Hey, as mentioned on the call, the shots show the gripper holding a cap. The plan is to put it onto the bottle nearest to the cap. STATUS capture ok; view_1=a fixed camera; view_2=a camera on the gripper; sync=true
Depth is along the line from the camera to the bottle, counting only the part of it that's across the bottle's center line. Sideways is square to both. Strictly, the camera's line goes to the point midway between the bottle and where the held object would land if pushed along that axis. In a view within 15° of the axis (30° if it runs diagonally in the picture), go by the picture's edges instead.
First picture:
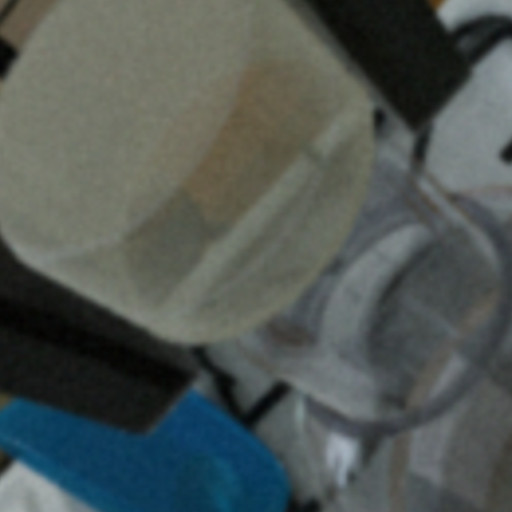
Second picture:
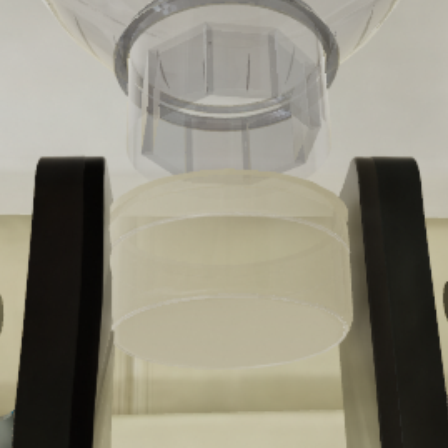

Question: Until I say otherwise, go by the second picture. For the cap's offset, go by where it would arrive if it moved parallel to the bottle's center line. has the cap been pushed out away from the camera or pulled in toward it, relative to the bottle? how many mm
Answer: pulled in toward the camera, 0.7 mm

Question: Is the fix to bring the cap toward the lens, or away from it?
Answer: Away from the lens, 0.7 mm.

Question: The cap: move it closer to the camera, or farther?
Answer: Farther

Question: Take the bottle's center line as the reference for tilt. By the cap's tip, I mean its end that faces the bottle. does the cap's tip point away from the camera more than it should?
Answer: no

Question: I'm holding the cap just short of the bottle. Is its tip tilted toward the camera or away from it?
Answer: Toward the camera.

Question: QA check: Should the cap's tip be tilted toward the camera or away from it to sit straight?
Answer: The tip should be tilted 4° away from the camera.
